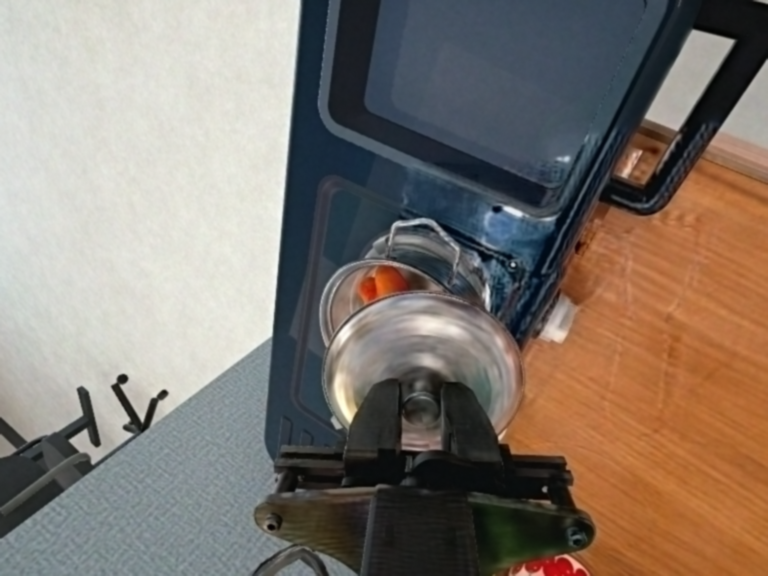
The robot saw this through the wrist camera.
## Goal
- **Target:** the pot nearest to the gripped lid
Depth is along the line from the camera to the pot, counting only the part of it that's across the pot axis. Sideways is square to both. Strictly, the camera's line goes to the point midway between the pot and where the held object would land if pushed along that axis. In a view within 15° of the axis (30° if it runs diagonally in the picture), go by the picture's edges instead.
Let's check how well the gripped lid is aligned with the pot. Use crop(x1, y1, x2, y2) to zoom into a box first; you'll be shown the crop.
crop(260, 50, 730, 520)
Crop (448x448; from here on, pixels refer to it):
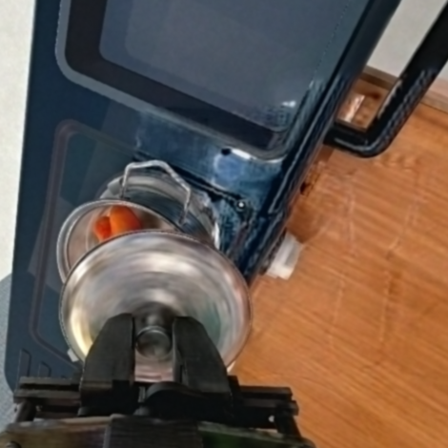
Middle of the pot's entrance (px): (128, 281)
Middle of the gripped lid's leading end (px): (154, 315)
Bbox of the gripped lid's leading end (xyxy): [60, 227, 251, 390]
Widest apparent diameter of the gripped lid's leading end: 192 px
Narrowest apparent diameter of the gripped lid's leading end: 162 px
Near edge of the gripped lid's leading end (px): (204, 239)
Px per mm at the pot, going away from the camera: 1.3
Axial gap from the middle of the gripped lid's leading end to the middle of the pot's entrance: 21.2 mm
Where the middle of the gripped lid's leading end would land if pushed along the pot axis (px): (170, 292)
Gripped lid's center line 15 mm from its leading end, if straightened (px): (140, 334)
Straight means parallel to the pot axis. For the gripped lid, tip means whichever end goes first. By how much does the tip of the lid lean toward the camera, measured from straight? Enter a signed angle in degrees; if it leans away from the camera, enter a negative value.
-19°
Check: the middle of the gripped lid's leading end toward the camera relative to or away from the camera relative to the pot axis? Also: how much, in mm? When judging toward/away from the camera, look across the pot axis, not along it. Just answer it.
Toward, 13.8 mm
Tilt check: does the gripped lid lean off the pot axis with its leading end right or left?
Left
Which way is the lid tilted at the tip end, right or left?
Left
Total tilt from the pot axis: 26°
